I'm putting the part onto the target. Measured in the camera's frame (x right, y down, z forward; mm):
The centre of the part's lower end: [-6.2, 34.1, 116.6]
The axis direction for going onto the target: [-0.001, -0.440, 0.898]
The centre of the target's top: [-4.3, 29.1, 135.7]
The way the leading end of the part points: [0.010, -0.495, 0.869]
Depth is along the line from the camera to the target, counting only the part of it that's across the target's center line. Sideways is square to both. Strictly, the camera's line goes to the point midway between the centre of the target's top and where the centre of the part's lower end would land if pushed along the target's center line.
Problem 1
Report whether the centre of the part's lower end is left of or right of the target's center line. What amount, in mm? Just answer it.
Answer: Left, 2.1 mm
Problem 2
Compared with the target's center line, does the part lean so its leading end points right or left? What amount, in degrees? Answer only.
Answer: 0°
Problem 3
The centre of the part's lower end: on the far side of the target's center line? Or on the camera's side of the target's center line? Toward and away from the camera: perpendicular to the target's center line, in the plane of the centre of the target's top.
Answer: Camera's side
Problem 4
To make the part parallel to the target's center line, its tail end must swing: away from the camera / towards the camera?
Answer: Towards
